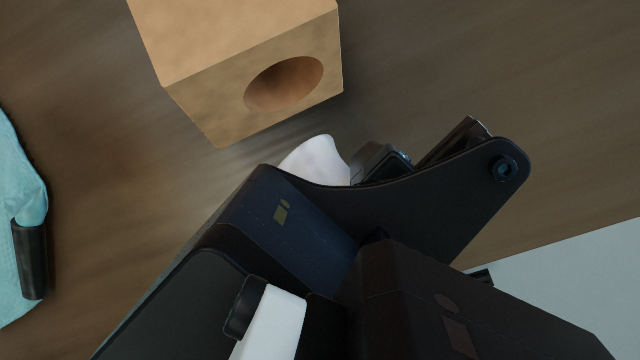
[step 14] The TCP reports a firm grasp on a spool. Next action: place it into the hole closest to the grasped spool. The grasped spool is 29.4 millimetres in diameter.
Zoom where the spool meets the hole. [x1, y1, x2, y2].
[130, 0, 370, 240]
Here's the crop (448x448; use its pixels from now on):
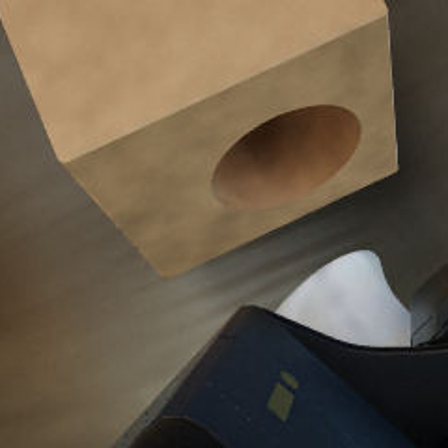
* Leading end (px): [319, 302]
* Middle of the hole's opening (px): [288, 161]
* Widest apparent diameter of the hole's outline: 163 px
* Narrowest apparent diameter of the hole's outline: 82 px
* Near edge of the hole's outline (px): [269, 119]
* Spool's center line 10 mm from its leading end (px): [350, 338]
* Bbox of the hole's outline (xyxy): [211, 105, 361, 210]
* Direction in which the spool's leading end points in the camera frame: [-0.63, -0.72, 0.28]
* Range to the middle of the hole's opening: 15.5 cm
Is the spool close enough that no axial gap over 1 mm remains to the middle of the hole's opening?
No
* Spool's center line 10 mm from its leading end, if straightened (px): [340, 345]
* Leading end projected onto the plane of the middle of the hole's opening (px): [277, 217]
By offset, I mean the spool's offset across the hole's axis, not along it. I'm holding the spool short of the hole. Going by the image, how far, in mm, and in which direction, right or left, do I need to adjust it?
7 mm, right
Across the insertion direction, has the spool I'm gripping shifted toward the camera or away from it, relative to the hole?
It has shifted away from the camera.
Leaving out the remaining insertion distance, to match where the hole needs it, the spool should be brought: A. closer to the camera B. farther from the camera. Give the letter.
A
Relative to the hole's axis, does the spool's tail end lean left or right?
Right
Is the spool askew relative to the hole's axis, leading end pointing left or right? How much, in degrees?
13.9° left
